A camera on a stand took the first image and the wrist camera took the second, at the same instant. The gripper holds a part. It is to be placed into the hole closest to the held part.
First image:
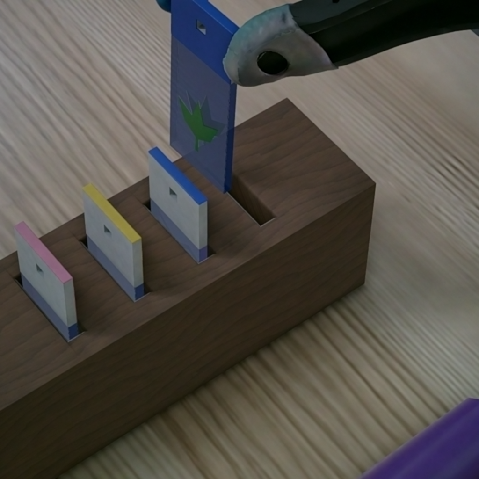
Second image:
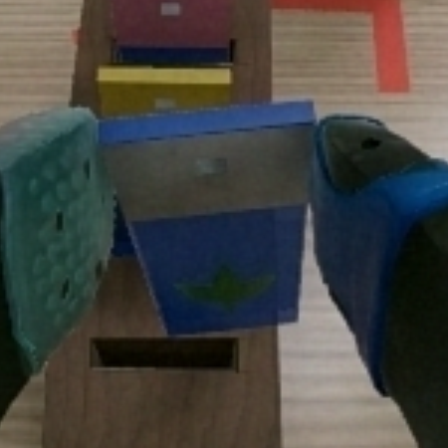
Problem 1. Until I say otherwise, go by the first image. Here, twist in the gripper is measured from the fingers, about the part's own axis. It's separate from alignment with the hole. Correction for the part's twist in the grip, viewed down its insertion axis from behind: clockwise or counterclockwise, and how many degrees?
Clockwise 7°

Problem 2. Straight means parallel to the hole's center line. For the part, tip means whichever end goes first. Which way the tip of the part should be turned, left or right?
It should be turned to the right.

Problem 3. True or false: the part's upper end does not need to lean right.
true

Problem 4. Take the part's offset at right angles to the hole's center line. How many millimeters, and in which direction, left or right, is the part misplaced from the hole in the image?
12.8 mm, left

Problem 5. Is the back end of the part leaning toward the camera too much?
Yes

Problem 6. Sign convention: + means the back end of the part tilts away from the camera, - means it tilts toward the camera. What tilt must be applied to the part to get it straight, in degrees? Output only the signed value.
+3

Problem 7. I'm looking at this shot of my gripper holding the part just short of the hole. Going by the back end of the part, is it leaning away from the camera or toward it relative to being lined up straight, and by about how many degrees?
Toward the camera, 3°

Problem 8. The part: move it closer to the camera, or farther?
Closer

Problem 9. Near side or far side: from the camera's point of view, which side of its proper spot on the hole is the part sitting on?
Far side

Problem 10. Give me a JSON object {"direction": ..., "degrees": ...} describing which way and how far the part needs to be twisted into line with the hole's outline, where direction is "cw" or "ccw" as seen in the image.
{"direction": "cw", "degrees": 6}

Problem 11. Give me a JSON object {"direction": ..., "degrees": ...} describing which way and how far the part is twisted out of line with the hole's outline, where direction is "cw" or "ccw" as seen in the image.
{"direction": "ccw", "degrees": 6}
